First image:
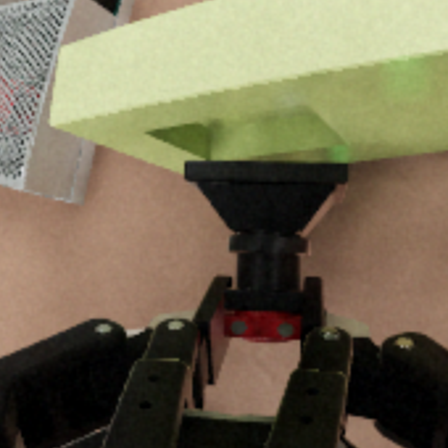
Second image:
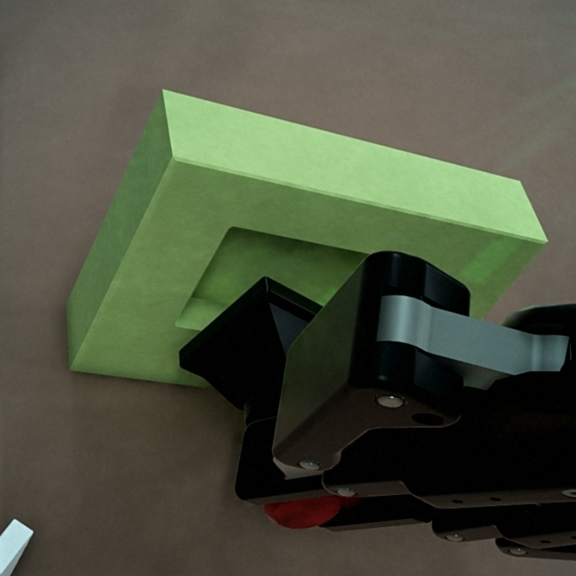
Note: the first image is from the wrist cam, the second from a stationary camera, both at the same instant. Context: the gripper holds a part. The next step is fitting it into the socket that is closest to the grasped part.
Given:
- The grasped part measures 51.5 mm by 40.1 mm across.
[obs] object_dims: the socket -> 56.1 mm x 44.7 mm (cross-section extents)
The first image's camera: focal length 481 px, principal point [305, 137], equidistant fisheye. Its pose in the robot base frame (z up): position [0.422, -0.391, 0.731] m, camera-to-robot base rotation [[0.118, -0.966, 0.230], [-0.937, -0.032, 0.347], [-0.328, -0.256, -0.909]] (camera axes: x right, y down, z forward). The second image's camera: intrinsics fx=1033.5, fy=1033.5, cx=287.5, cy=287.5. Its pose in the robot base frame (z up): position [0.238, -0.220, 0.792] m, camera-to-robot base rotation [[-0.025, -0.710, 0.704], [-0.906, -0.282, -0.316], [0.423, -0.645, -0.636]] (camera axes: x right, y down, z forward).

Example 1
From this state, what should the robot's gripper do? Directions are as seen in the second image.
Swing the part's tail end 3 deg away from the camera, pivoting on its leading end. Twist it 17 deg counterclockwise, as seen from its tail end. Move the part 4.1 mm right and 11.2 mm towards the camera. Then slide it straight in.
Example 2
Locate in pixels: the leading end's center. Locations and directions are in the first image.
[271, 173]
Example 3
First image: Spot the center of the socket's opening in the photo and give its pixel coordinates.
[249, 138]
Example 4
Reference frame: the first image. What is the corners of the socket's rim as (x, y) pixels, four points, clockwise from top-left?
[141, 131], [307, 104], [348, 144], [210, 161]
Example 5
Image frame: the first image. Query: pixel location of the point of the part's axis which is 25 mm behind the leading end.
[268, 246]
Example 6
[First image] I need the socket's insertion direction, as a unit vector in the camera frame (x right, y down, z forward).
[-0.04, -0.96, 0.28]
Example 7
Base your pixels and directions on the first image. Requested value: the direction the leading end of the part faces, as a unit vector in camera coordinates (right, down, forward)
[0.02, -0.96, 0.29]
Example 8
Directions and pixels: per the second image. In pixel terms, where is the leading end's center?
[284, 344]
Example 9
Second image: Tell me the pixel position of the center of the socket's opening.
[286, 293]
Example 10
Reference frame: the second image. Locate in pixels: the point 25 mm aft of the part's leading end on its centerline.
[295, 410]
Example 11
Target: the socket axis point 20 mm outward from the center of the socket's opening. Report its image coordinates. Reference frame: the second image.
[298, 345]
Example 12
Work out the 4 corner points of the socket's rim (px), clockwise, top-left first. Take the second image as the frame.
[230, 225], [401, 260], [334, 351], [173, 326]
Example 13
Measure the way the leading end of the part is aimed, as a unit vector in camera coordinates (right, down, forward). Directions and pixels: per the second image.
[-0.14, -0.72, 0.68]
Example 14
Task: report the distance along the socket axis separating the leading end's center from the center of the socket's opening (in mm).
10.1
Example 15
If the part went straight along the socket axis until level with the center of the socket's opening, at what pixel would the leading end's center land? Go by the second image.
[278, 318]
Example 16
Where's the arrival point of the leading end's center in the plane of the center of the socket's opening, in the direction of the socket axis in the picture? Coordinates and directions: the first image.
[270, 145]
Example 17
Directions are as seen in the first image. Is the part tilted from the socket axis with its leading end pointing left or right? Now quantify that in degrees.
3 deg right
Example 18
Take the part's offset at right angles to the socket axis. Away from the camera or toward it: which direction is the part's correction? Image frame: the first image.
Toward the camera.
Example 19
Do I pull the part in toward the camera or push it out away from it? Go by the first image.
Pull it in toward the camera, 9.5 mm.
